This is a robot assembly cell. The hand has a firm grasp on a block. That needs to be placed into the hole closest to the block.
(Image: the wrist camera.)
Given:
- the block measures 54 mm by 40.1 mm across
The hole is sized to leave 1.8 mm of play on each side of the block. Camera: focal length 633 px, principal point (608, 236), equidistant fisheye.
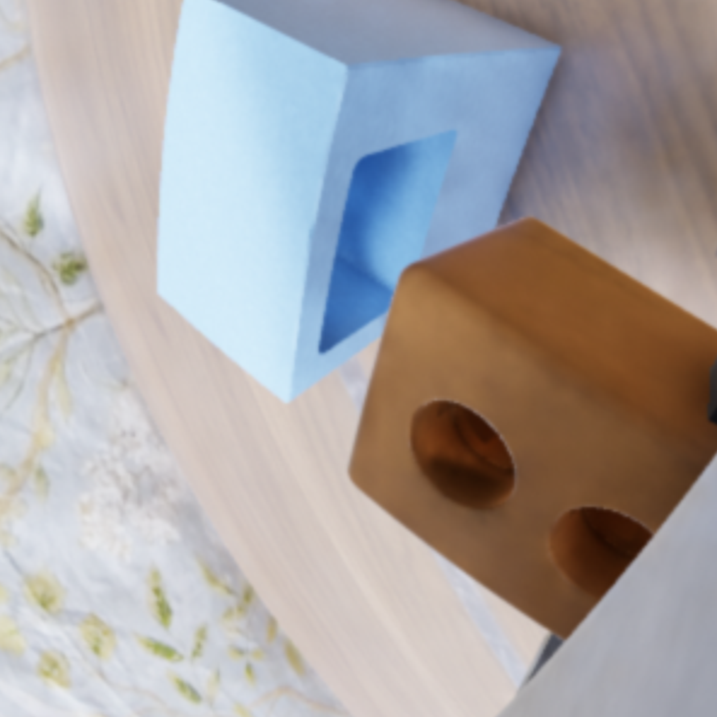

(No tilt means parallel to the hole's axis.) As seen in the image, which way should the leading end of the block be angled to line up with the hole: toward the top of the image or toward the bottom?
bottom
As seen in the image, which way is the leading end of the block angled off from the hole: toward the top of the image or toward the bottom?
top
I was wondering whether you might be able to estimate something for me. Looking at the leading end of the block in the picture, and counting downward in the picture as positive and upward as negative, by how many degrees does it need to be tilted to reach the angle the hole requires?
+4.1°
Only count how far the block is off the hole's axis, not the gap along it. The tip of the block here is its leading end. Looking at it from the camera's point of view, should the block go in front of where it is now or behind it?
behind
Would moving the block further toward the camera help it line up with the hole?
No
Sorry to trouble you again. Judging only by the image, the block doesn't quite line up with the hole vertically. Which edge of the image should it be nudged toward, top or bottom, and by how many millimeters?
Top, 14.7 mm
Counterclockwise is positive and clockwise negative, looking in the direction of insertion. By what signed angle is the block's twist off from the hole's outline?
-1.8°
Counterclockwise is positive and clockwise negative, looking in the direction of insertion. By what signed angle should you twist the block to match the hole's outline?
+1.8°
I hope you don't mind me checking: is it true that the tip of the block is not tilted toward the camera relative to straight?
Yes
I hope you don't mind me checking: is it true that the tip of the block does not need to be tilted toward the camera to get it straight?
No
